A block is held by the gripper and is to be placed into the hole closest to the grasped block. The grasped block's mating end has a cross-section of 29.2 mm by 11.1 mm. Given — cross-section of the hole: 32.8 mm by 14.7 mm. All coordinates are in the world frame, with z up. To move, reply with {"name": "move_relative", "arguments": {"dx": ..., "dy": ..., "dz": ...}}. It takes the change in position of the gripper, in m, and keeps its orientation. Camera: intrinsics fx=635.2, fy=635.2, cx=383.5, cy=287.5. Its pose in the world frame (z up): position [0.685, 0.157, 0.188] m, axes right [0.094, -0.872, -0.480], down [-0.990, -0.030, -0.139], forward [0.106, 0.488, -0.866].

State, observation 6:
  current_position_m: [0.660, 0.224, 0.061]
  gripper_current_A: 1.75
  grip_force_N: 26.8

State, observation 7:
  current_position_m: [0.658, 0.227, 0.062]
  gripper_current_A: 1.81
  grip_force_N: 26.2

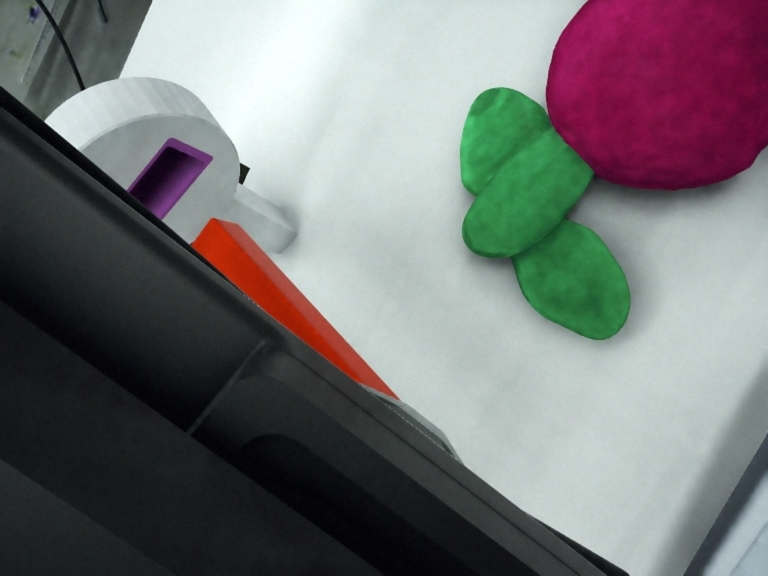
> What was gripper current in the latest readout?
1.81 A
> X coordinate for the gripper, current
0.658 m
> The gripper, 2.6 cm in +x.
{"name": "move_relative", "arguments": {"dx": 0.026, "dy": 0.000, "dz": 0.000}}
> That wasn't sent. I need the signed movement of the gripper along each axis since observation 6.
[-0.002, 0.003, 0.001]
